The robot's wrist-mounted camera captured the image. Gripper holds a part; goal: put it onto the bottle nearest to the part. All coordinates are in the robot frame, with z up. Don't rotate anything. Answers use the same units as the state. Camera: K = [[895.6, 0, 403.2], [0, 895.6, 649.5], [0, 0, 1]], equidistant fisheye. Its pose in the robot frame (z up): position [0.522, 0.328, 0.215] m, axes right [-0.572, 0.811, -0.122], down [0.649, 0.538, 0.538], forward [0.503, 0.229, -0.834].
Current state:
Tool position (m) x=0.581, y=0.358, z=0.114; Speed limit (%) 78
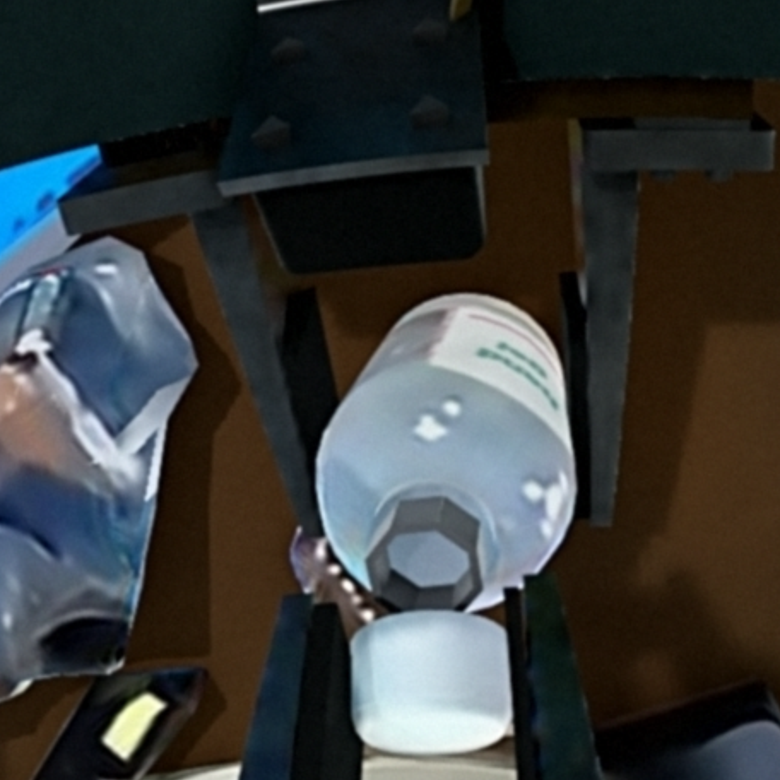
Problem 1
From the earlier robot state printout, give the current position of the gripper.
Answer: x=0.581, y=0.358, z=0.114
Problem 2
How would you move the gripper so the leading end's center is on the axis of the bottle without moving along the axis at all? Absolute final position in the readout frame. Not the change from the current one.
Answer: x=0.576, y=0.353, z=0.114
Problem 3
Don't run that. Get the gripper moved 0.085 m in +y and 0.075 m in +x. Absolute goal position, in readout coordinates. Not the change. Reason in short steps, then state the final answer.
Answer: Now at x=0.581, y=0.358, z=0.114
Move by x=0.075, y=0.085, z=0.000
x: 0.581 + 0.075 = 0.656
y: 0.358 + 0.085 = 0.443
z: 0.114 + 0.000 = 0.114
Final answer: x=0.656, y=0.443, z=0.114
